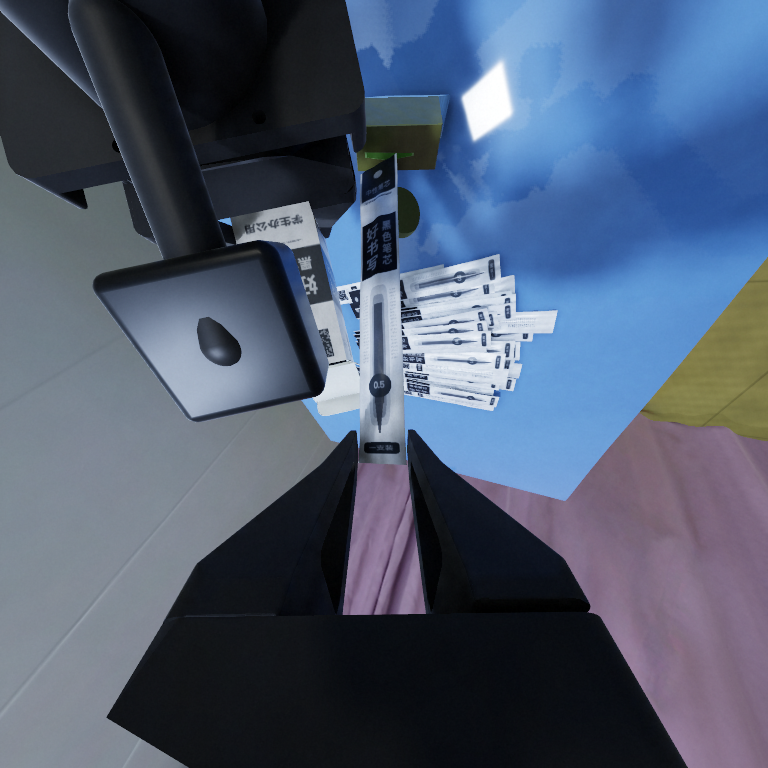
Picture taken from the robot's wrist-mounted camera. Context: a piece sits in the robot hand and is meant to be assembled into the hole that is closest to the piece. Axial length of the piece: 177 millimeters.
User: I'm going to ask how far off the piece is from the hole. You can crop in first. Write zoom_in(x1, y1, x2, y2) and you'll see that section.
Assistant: zoom_in(270, 100, 480, 310)
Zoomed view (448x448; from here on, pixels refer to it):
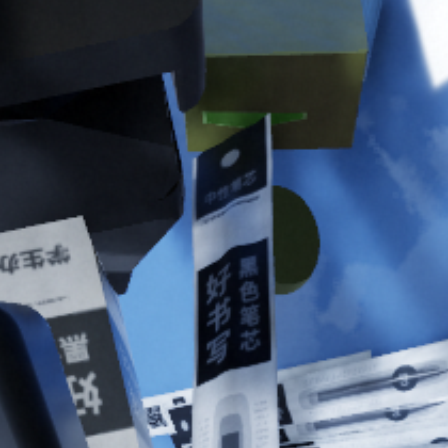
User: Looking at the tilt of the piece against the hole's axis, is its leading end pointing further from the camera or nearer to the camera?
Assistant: Nearer
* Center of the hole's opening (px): (254, 120)
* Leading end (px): (230, 137)
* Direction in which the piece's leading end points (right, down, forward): [-0.01, -0.98, 0.21]
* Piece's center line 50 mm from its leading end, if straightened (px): (232, 267)
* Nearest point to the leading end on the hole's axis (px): (255, 136)
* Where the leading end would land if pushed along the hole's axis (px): (229, 121)
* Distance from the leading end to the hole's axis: 7.3 mm
